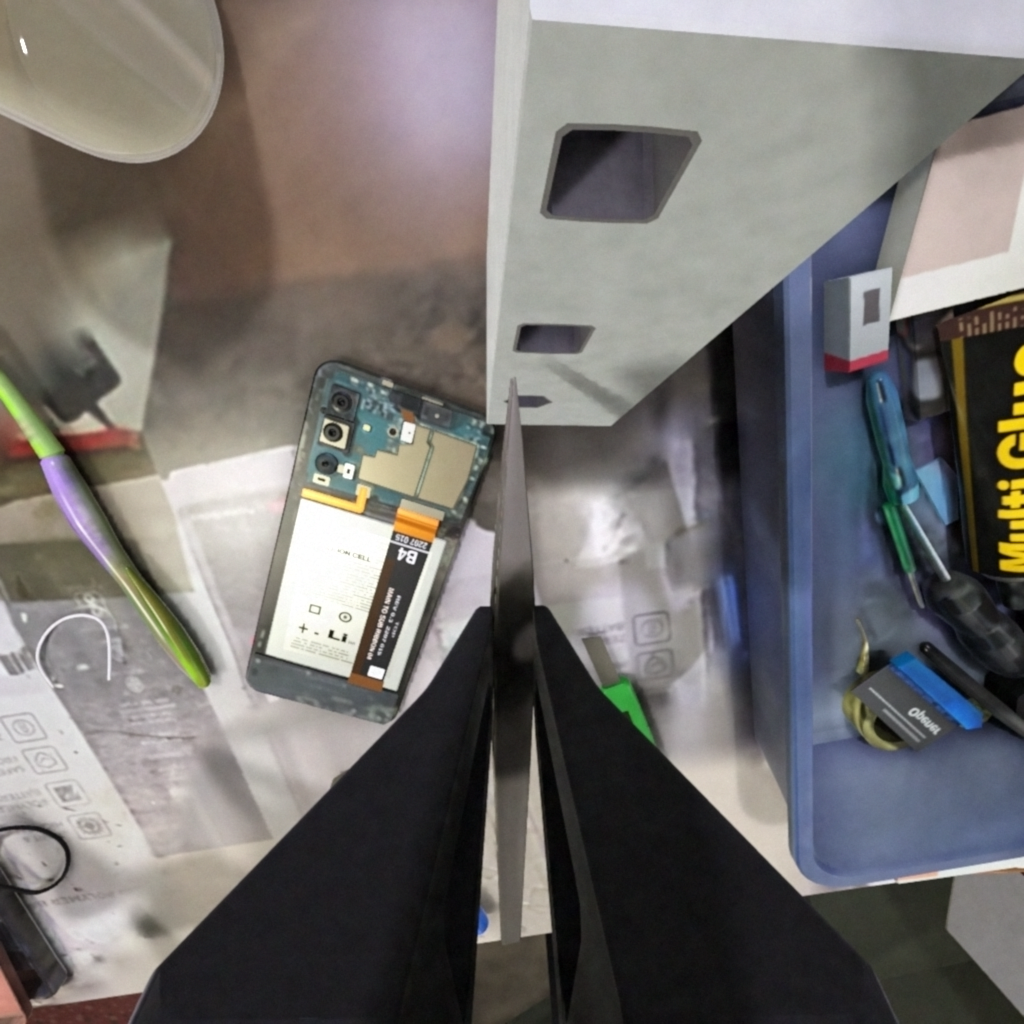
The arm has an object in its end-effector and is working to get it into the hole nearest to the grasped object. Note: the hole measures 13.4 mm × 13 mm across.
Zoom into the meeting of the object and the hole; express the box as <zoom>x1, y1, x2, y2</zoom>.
<zoom>390, 270, 670, 550</zoom>
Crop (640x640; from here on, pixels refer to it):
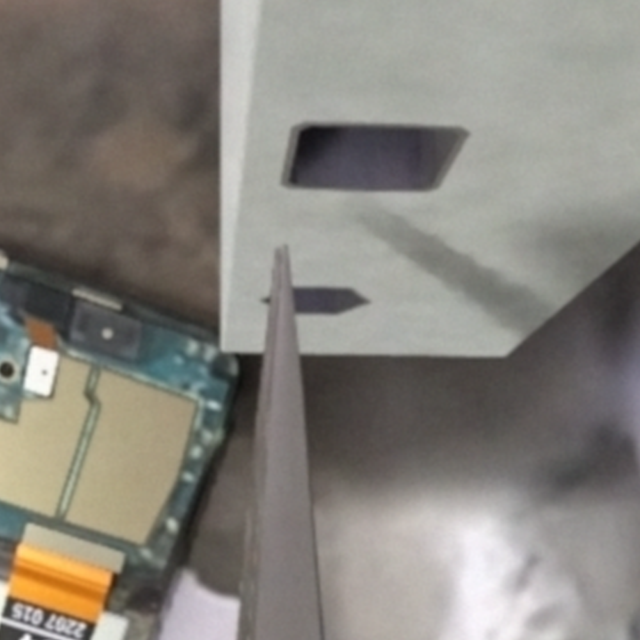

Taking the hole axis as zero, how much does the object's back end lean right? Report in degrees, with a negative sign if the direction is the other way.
-1.0

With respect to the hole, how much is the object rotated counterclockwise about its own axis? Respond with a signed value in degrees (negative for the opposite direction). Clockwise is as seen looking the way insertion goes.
-8.2

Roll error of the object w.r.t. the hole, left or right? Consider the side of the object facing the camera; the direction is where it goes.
Right

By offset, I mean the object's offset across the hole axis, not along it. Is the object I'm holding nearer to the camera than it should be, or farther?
It's farther than it should be.

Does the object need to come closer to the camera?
Yes.

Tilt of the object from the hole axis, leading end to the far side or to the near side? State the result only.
Near side
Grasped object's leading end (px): (281,245)
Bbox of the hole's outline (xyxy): [287, 124, 463, 190]
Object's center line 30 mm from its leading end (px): (279,579)
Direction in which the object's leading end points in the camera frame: [0.00, -0.99, -0.17]
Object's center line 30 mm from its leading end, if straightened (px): (282,586)
